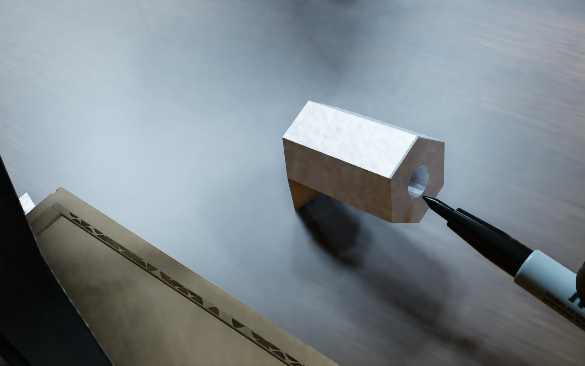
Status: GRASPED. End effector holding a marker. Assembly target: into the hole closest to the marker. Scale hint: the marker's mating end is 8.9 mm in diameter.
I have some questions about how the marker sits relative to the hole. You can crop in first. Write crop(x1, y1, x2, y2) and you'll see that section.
crop(370, 150, 510, 290)
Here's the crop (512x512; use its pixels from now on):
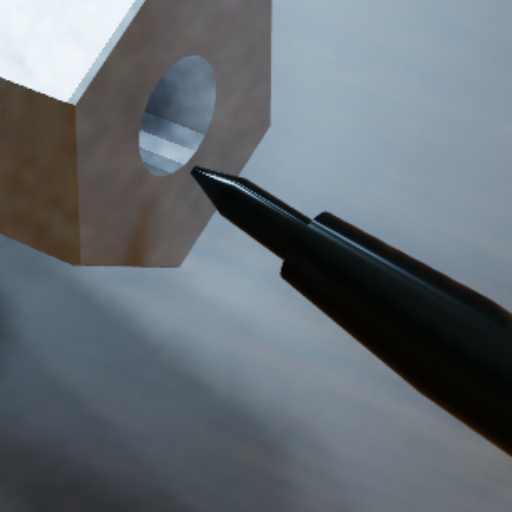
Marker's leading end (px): (193, 169)
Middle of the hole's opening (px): (178, 116)
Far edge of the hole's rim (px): (208, 128)
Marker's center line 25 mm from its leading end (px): (454, 345)
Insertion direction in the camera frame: [-0.70, -0.31, 0.65]
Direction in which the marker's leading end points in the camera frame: [-0.72, -0.53, 0.45]
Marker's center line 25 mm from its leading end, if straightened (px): (467, 276)
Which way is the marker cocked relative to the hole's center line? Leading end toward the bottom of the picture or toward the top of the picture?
Up
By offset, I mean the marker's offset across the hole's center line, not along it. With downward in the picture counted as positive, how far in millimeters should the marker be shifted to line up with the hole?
-3.7 mm
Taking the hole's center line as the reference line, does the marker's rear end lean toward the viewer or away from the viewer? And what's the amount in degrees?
Away, 12°
